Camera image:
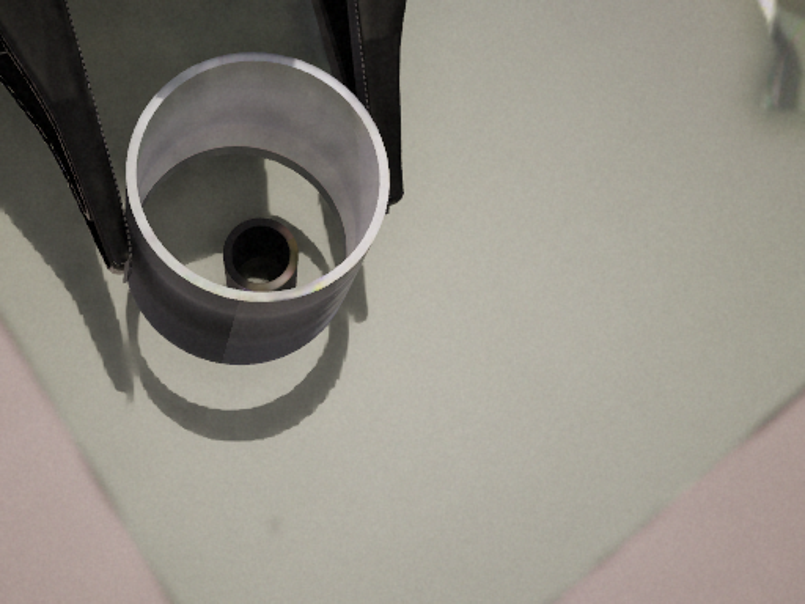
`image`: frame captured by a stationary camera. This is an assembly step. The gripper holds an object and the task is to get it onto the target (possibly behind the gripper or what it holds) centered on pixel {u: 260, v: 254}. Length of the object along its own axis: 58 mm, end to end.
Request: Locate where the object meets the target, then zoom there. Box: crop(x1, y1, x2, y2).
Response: crop(50, 50, 400, 400)
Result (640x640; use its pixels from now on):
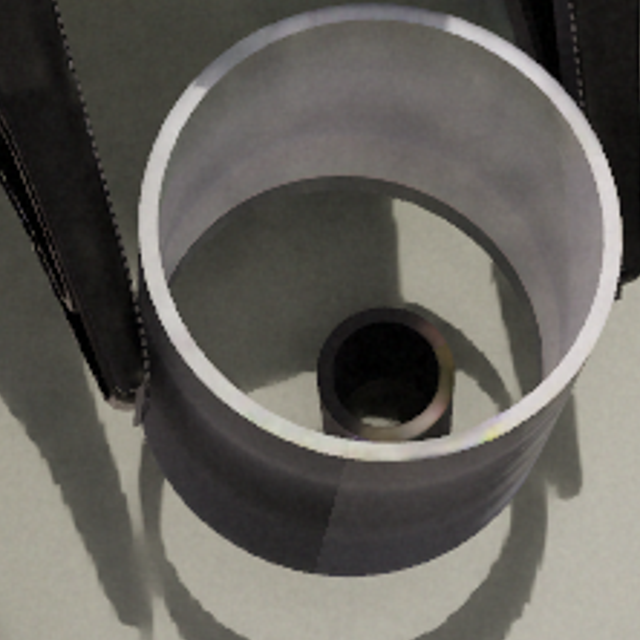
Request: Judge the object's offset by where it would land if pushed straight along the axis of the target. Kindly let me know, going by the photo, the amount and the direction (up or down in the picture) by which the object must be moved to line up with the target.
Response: Up, 0.8 mm
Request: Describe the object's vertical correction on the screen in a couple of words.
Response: Move it up
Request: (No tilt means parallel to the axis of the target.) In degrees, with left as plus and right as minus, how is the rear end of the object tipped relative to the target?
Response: -5°
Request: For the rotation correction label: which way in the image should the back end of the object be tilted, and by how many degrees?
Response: Left, 5°
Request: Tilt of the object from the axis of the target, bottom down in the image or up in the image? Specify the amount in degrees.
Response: 4 degrees down
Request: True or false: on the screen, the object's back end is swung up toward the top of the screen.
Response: True
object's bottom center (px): (345, 373)
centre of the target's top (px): (386, 374)
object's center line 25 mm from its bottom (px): (360, 315)
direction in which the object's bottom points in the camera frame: [-0.16, 0.26, 0.95]
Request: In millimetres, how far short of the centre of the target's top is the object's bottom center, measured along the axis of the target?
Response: Hard to tell when looking along the axis: roughly 0 to 29 mm. A side view would settle it.
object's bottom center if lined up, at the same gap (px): (386, 368)
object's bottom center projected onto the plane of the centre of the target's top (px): (346, 379)
